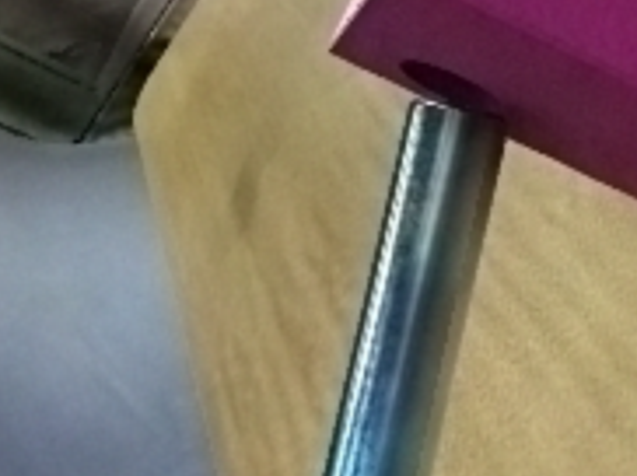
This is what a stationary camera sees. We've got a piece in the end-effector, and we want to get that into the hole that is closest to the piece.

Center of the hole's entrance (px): (450, 86)
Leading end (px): (461, 108)
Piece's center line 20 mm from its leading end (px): (417, 303)
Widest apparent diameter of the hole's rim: 111 px
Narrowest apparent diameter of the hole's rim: 27 px
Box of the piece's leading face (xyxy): [410, 97, 511, 119]
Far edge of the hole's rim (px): (445, 98)
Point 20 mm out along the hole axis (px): (365, 269)
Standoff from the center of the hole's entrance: 1.4 mm
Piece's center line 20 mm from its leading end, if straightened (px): (376, 291)
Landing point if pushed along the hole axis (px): (466, 96)

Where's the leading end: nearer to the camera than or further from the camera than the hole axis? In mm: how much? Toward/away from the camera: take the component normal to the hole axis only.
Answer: 1.1 mm further

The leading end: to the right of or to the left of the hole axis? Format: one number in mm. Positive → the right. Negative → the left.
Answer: +1.9

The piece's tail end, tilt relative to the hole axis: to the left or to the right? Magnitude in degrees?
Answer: 12 deg right

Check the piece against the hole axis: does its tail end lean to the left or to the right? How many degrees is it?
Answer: 12 deg right

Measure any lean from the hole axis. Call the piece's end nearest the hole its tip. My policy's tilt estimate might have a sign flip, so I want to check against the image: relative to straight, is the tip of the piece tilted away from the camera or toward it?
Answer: The tip is tilted toward the camera.

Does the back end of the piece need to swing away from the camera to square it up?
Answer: No
